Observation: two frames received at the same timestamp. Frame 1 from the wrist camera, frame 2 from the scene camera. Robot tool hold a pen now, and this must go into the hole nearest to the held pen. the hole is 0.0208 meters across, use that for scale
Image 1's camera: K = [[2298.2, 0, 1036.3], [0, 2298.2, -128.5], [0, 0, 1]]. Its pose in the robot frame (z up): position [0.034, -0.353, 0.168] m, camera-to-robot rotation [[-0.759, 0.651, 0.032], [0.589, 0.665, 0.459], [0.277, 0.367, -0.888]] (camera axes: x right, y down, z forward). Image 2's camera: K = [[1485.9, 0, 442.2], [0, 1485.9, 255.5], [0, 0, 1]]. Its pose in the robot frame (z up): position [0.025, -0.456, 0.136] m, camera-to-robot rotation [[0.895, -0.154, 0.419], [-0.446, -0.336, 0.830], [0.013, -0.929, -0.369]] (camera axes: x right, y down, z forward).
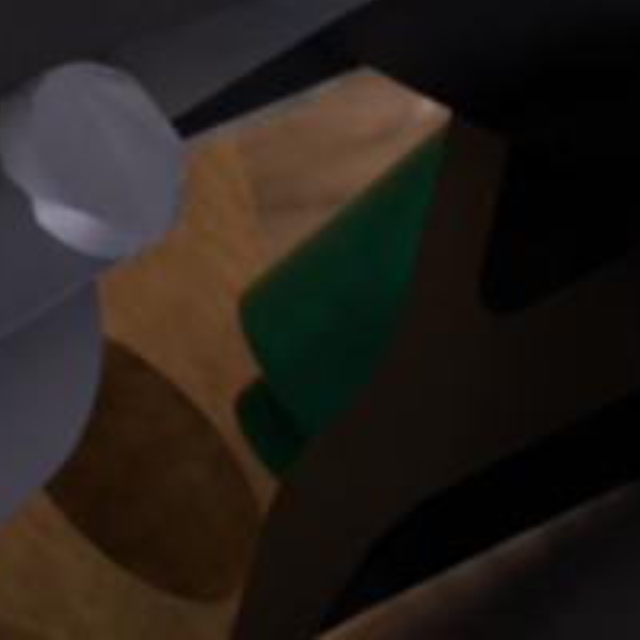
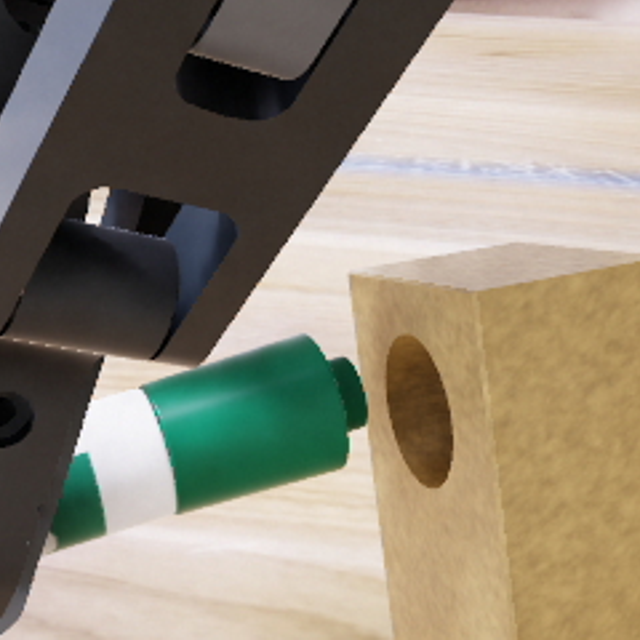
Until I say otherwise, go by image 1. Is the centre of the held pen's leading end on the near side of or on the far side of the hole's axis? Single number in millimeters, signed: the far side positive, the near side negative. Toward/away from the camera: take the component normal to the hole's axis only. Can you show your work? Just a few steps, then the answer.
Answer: Image 1: leading end at (290, 456), hole at (138, 459)
Image 2: leading end at (354, 391), hole at (417, 411)
Let g be the gap along the axis, d the offset away from image 1's camera, and s the offset downward in image 1
s ≈ 5.8 mm
In image 1 it looks 6.2 mm out along the axis: 0.89 g + 0.45 d - 0.01 s = 6.2
In image 2 it looks -4.4 mm across the axis (down is positive): 0.57 d - 0.82 s = -4.4
Solving: g = 6.7 mm, d = 0.6 mm
Answer: 0.6

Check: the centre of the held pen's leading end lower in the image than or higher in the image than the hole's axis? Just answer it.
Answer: Lower

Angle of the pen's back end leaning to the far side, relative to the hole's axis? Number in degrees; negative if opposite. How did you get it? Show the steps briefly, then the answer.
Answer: Leading end at (290, 456)
10 mm back along its center line: (416, 341)
If it were straight, that would be at (415, 348)
The difference has a component of 6.6 px to the far side
At about 6.17 px/mm, that's 6.6 / 6.17 = 1.1 mm
Its back end leans asin(1.1 / 10) = 6° that way, so its leading end points to the near side
Answer: 6
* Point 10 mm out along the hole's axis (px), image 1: (263, 351)
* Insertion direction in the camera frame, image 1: [-0.76, 0.65, 0.03]
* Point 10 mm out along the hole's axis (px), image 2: (348, 426)
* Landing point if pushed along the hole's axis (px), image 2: (400, 381)
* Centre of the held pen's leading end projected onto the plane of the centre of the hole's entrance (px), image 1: (206, 528)

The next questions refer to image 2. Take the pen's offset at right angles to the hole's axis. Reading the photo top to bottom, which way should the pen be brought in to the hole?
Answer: Toward the bottom

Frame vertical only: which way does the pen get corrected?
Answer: Toward the bottom

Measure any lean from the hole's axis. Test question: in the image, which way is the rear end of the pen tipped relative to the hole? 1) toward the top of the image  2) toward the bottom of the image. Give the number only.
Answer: 2

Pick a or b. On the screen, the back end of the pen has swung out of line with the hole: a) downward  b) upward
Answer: a
